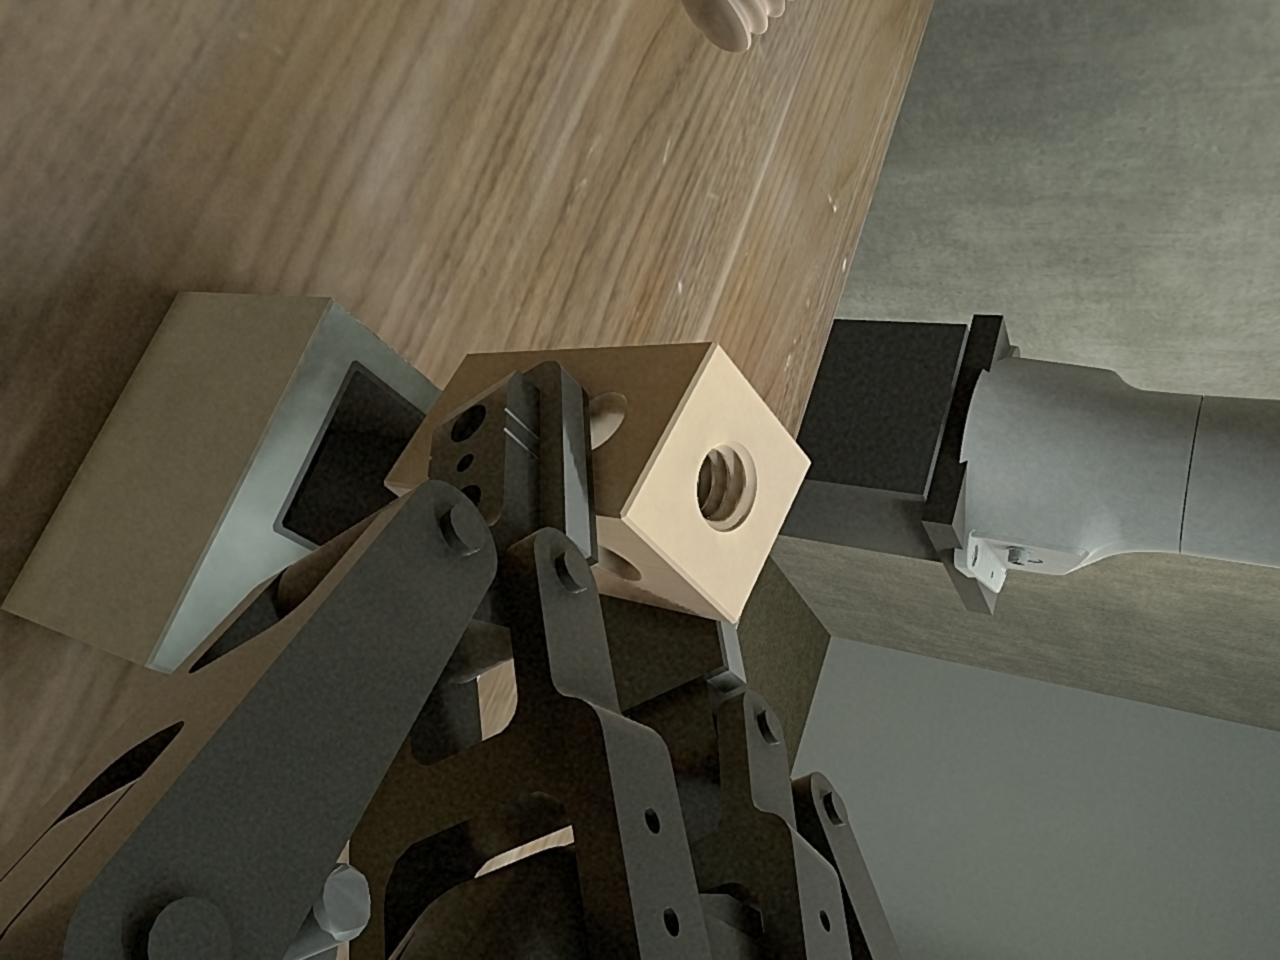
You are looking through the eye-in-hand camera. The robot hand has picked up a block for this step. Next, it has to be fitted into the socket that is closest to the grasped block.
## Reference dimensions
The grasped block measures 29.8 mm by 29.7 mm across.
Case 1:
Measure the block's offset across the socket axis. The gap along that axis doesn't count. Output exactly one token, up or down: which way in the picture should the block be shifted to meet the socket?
down
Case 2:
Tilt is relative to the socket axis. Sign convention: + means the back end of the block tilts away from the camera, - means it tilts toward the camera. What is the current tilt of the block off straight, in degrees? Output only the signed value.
-14
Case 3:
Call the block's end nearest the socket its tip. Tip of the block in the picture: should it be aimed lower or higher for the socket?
higher
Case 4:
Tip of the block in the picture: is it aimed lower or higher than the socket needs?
lower
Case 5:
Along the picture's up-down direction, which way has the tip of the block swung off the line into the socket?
Downward
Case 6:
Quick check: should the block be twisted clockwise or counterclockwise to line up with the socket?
counterclockwise
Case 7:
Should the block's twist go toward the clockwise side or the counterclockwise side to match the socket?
counterclockwise
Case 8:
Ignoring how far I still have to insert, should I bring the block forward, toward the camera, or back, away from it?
I should bring it forward.
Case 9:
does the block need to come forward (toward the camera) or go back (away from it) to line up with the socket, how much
forward, 13 mm
